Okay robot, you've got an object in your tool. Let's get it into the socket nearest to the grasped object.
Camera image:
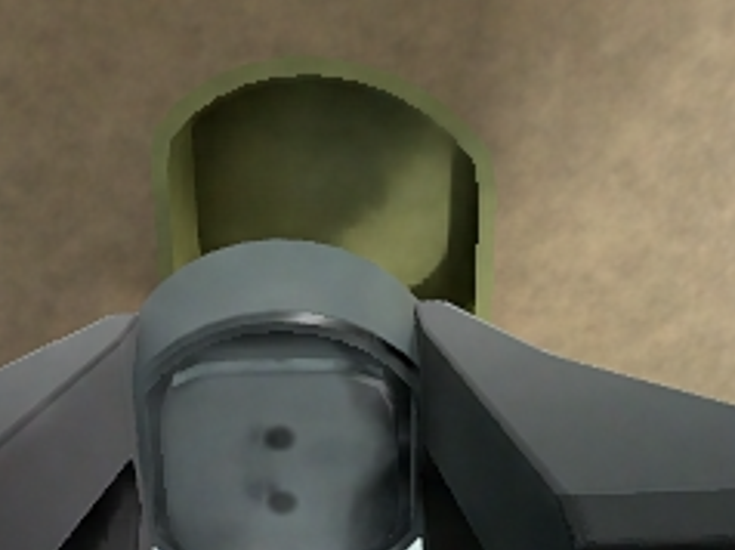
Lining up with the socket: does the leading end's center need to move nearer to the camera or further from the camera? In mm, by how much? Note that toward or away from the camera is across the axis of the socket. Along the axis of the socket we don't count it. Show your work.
Leading end at (281, 375), socket at (321, 239)
Gap along the axis ≈ 15.3 mm
Pushed straight in, it lands at (319, 287)
Its miss has a component of 44.3 px further from the camera
Scale that way ≈ 9.29 px/mm
Offset = 44.3 / 9.29 = 4.8 mm
So: Nearer, 4.8 mm
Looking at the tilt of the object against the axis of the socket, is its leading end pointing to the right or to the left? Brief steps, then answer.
Leading end at (281, 375)
10 mm back along its center line: (281, 443)
If it were straight, that would be at (253, 440)
The difference has a component of 26.4 px to the right
At about 12.26 px/mm, that's 26.4 / 12.26 = 2.2 mm
Its tail end leans asin(2.2 / 10) = 13° that way, so its leading end points to the left
So: Left
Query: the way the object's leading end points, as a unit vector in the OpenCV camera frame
[0.02, -0.56, 0.83]
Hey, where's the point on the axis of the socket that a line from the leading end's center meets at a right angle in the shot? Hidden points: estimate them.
(282, 325)
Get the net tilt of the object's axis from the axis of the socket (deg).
13 degrees
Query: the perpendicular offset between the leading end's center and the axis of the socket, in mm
5.0 mm
